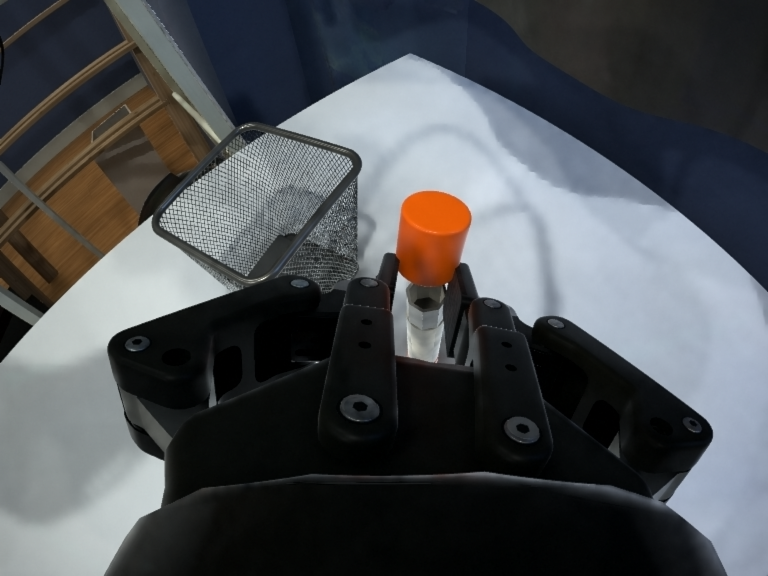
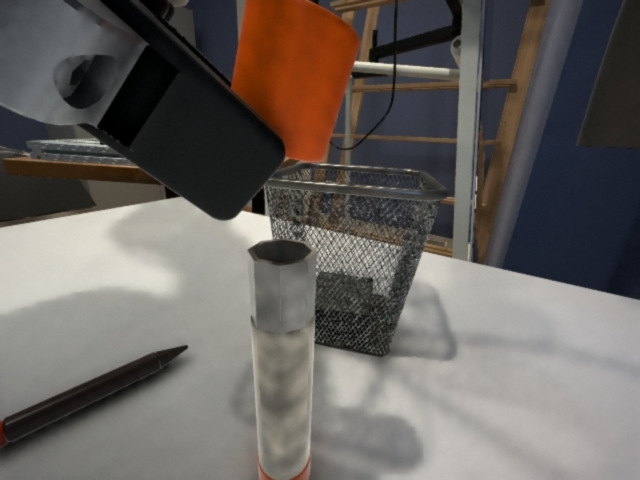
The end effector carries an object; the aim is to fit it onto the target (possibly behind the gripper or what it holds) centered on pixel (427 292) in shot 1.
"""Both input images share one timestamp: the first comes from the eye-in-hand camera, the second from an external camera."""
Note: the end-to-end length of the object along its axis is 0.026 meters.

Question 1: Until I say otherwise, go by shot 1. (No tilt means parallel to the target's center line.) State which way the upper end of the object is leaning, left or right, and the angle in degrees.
Right, 7 degrees
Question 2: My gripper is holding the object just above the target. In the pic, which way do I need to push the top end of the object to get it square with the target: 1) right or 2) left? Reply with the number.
2
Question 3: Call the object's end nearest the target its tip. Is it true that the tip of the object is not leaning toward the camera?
No
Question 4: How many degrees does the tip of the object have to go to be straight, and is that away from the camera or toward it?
14°, away from the camera
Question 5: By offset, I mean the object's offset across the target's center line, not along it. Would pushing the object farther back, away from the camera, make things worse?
No
